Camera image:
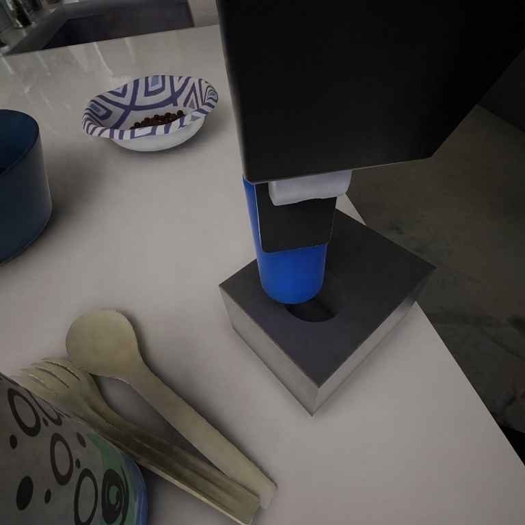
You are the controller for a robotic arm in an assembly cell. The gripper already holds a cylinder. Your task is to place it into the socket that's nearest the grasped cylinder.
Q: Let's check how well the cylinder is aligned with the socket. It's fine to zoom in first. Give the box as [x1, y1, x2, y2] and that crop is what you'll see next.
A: [250, 210, 410, 370]
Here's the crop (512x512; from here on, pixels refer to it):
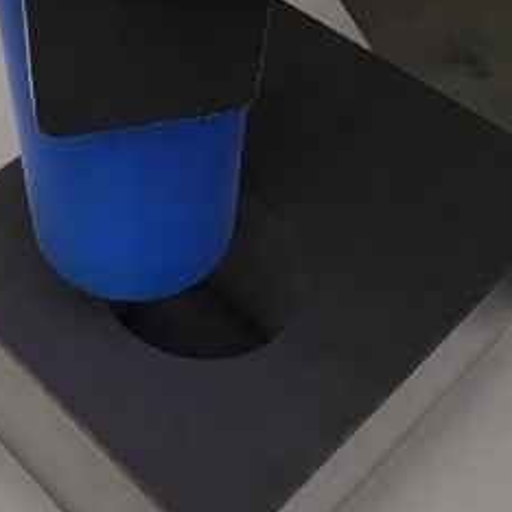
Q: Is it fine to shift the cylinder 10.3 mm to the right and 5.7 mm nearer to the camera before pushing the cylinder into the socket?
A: Yes. It's already straight, so go ahead.
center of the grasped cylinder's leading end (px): (132, 216)
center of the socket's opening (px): (199, 266)
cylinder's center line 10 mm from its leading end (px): (130, 175)
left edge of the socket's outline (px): (96, 259)
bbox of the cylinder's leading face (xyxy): [34, 141, 233, 302]
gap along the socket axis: 3.6 mm
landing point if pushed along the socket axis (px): (132, 230)
